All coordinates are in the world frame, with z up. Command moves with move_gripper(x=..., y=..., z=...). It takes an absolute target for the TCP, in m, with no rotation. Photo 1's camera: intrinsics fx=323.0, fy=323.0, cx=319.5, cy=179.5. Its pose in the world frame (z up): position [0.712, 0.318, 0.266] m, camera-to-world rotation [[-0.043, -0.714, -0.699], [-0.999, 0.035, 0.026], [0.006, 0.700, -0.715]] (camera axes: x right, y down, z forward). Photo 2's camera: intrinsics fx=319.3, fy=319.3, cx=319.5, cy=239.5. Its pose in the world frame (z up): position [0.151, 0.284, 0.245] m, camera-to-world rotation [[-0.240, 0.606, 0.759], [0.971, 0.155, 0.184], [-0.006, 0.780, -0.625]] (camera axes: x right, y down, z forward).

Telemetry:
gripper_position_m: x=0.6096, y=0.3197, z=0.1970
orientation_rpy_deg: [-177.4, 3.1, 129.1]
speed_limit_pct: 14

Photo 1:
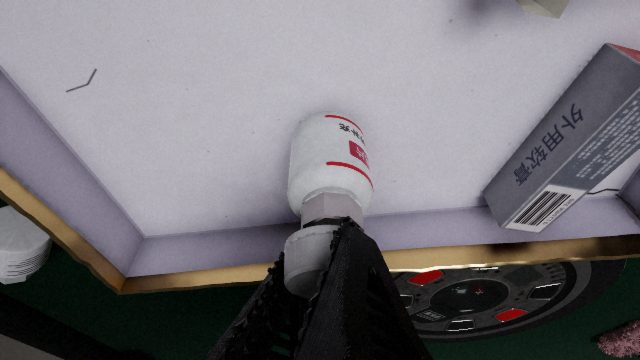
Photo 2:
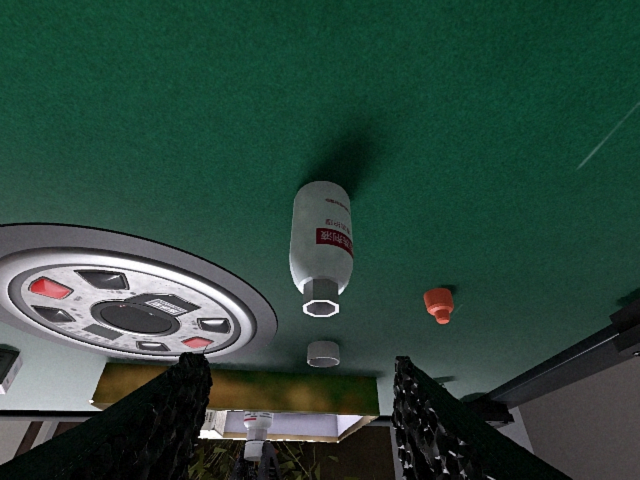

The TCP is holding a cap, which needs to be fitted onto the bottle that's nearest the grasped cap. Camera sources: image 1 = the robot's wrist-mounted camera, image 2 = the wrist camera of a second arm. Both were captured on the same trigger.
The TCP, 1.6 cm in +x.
move_gripper(x=0.6256, y=0.3197, z=0.1970)
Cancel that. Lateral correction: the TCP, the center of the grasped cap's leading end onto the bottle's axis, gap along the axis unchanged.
move_gripper(x=0.6113, y=0.3171, z=0.1970)
